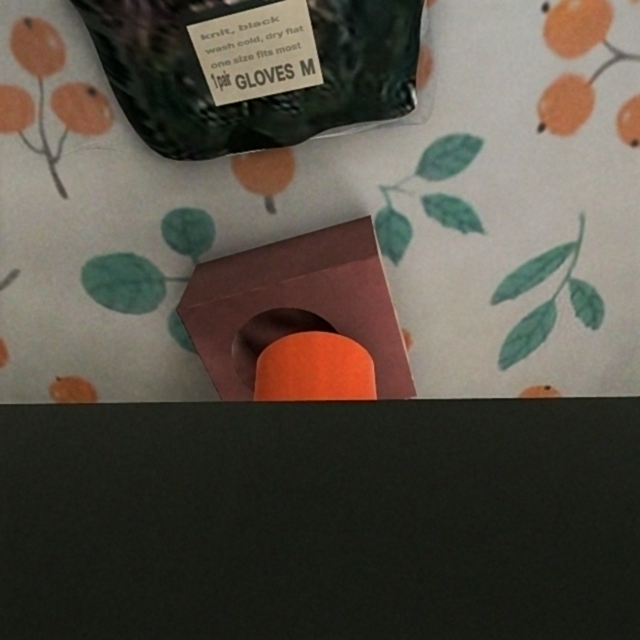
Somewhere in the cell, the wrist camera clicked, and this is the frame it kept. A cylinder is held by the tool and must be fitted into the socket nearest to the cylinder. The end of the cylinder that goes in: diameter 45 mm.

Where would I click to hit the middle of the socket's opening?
(289, 358)
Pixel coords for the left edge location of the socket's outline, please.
(230, 354)
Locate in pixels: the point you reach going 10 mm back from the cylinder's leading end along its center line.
(315, 390)
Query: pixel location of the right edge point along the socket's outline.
(347, 361)
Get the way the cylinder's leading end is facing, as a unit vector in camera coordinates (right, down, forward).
[0.00, -0.76, 0.65]
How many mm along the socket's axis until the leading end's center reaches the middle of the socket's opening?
9.1 mm
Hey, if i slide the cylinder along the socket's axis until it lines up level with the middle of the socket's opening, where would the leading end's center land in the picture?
(315, 354)
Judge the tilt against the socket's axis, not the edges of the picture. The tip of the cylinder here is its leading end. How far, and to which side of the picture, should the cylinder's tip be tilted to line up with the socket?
2° to the right
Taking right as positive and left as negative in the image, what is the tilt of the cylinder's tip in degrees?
-2°
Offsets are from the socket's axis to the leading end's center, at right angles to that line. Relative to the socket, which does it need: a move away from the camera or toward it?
away
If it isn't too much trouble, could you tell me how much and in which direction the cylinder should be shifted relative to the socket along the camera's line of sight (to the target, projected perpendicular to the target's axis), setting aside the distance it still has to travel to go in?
2.8 mm away from the camera
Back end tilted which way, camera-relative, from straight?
Away from the camera.
